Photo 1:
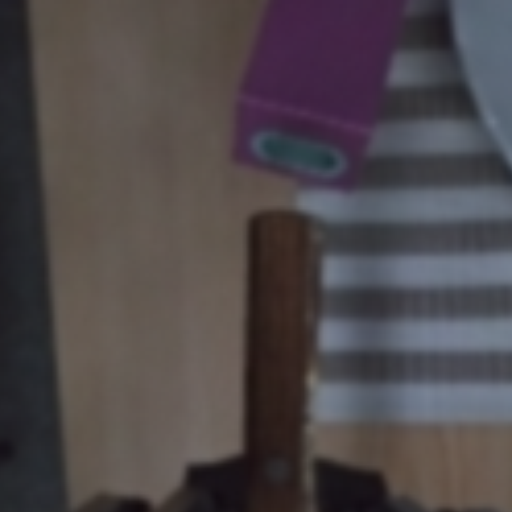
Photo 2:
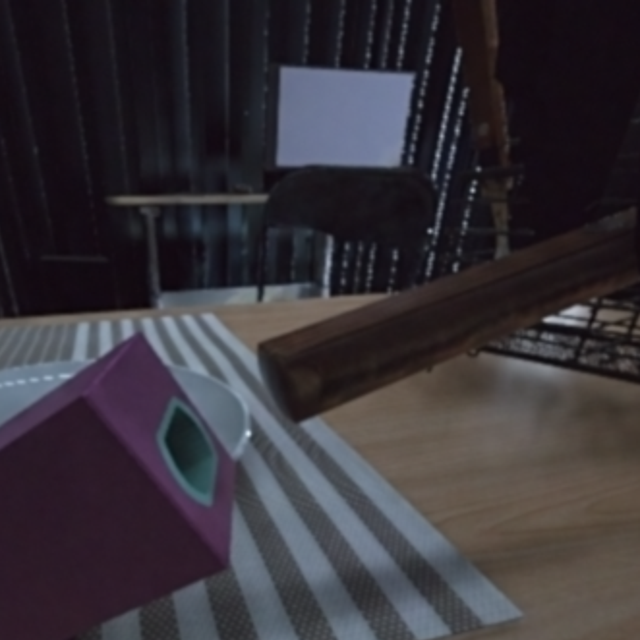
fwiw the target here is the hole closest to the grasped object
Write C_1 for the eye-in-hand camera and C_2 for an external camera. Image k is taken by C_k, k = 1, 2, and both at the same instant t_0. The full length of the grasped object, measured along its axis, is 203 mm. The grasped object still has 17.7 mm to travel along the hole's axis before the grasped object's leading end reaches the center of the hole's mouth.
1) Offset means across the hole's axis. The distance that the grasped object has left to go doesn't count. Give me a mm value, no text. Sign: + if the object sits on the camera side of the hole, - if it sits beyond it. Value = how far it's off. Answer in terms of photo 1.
3.0

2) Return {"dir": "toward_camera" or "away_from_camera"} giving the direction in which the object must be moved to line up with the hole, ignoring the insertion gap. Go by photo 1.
{"dir": "away_from_camera"}

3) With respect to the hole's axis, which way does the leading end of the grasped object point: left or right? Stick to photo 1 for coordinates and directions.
Left

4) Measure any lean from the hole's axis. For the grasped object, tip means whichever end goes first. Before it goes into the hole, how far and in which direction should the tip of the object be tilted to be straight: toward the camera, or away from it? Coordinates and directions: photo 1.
14° away from the camera

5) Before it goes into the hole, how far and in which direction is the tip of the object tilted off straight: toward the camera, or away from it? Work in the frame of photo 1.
14° toward the camera
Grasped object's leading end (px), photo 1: (286, 211)
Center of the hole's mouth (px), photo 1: (298, 154)
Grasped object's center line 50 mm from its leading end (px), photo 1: (278, 412)
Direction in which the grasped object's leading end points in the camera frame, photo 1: [0.05, -0.99, 0.13]
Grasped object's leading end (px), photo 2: (265, 386)
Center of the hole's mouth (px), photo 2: (191, 448)
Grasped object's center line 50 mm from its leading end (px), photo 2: (533, 284)
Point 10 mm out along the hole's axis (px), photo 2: (236, 423)
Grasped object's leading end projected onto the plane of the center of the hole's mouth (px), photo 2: (182, 433)
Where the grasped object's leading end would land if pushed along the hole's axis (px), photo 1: (303, 150)
